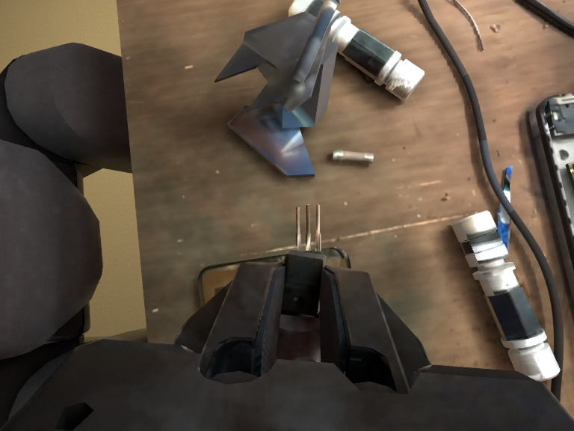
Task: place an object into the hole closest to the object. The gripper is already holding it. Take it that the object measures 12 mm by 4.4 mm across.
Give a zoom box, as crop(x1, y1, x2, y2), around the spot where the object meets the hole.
crop(250, 200, 410, 360)
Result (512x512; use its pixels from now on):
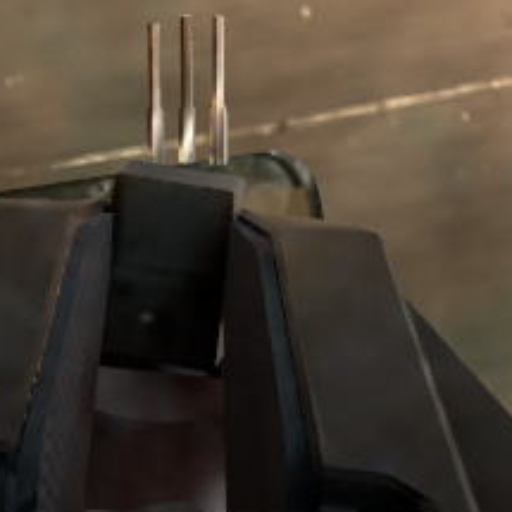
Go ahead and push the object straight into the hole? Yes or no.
No. Turn the object 13° counterclockwise, as seen from its tail end. Then push it straight in.
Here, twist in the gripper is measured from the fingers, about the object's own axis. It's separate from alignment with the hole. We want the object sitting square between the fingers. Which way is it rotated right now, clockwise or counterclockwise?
Right now it's rotated clockwise, by 14°.
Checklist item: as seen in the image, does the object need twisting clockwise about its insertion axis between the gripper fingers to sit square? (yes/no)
No
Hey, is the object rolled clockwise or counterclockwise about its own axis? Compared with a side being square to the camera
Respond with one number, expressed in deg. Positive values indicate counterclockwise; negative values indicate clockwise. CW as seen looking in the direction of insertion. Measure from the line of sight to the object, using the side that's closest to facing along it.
-13
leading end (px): [158, 351]
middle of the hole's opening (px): [155, 358]
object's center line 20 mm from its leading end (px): [175, 142]
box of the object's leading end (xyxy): [91, 329, 225, 374]
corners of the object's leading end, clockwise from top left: [105, 329], [225, 353], [215, 374], [91, 348]
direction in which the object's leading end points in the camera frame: [-0.07, 0.98, 0.20]
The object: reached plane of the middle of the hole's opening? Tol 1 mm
yes
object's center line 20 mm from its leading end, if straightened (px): [173, 142]
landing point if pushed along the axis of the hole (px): [158, 358]
